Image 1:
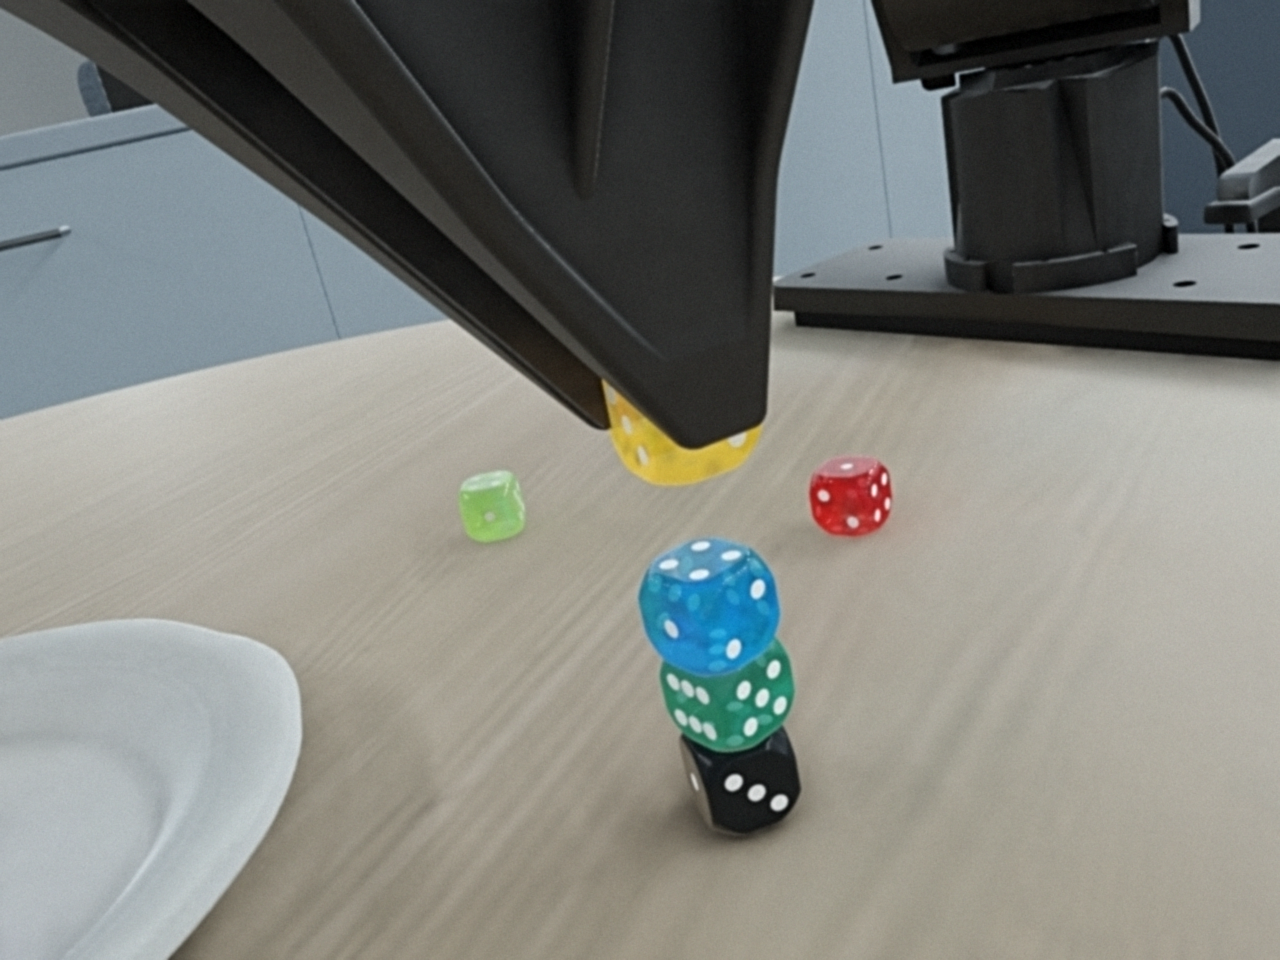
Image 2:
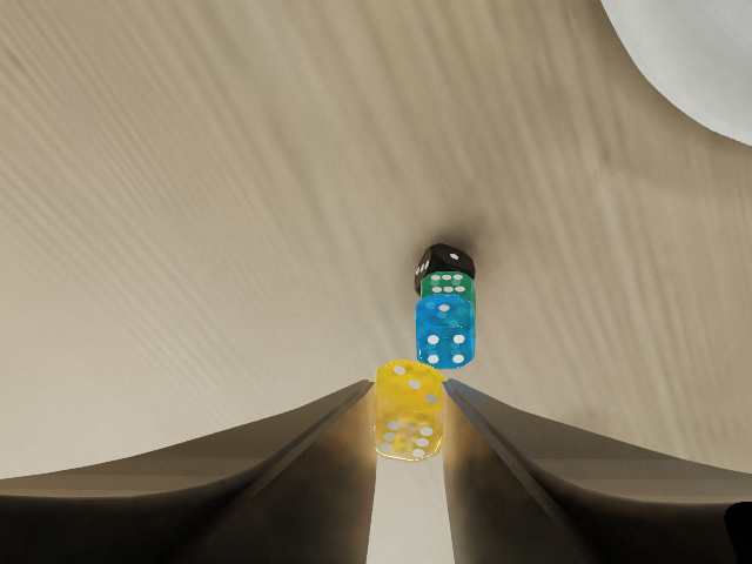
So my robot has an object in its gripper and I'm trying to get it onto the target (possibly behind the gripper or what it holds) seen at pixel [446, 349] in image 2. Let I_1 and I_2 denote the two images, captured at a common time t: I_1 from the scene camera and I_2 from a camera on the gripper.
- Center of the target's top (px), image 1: (699,559)
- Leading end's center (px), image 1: (690,463)
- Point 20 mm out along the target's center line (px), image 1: (671,419)
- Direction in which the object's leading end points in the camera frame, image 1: [0.18, 0.91, 0.36]
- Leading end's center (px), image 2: (406,384)
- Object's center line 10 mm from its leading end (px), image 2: (406,422)
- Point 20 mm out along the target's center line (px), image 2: (453,412)
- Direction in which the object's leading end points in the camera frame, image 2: [0.05, -0.54, 0.84]
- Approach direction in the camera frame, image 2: [0.04, -0.53, 0.85]
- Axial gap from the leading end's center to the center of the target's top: 17.9 mm
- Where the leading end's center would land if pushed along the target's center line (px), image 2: (405,330)
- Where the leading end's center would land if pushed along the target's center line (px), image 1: (716,595)
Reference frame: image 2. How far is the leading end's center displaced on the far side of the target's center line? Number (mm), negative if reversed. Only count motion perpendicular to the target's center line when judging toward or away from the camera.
-6.3
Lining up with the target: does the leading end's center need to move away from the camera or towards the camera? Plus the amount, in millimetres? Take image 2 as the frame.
6.3 mm away
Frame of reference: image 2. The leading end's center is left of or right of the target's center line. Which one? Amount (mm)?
9.1 mm left
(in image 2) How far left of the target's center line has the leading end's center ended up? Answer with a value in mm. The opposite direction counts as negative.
+9.1
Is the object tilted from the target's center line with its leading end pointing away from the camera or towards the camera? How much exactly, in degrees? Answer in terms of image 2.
1 degree towards
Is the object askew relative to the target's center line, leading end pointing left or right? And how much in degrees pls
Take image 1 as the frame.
1 degree left
